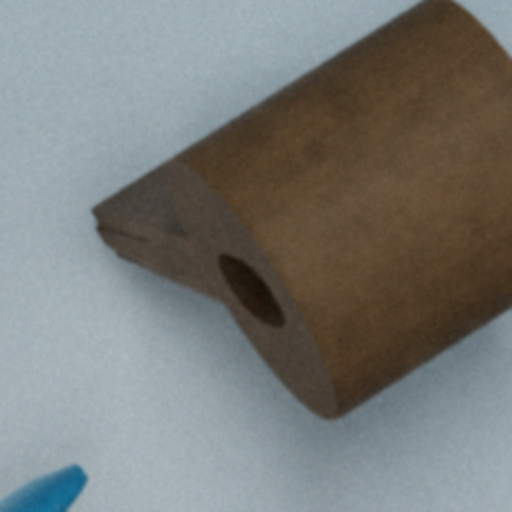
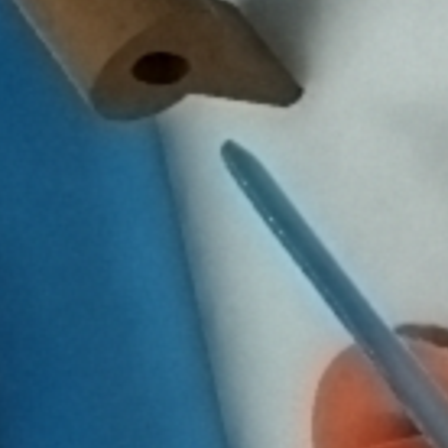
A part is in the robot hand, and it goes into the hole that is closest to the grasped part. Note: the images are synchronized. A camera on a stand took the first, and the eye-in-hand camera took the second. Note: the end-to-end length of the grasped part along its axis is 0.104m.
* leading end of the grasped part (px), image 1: (80, 472)
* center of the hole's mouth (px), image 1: (251, 290)
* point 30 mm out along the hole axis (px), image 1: (11, 443)
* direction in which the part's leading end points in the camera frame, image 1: [0.79, -0.54, 0.29]
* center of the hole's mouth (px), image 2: (161, 68)
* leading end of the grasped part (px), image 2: (228, 143)
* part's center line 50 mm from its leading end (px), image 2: (378, 342)
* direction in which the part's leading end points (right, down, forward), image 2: [-0.60, -0.72, 0.35]
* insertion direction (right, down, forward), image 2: [-0.61, -0.74, 0.27]
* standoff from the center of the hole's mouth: 26 mm
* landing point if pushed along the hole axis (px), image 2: (155, 47)
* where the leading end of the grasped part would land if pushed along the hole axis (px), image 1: (293, 337)
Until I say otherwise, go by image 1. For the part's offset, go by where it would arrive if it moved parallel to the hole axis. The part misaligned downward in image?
Yes
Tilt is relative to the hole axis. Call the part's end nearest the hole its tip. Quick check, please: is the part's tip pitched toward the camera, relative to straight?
No
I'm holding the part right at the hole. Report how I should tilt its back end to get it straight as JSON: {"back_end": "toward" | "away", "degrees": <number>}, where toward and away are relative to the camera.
{"back_end": "away", "degrees": 4}
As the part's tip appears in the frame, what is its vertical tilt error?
Tip tilted up
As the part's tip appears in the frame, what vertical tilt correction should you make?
Tip tilted down
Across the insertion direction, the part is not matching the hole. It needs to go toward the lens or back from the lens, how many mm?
Back from the lens, 5 mm.
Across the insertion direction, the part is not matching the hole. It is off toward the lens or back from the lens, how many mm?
Toward the lens, 5 mm.
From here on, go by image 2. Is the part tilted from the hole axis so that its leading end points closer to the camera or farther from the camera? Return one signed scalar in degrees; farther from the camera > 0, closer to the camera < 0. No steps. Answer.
5
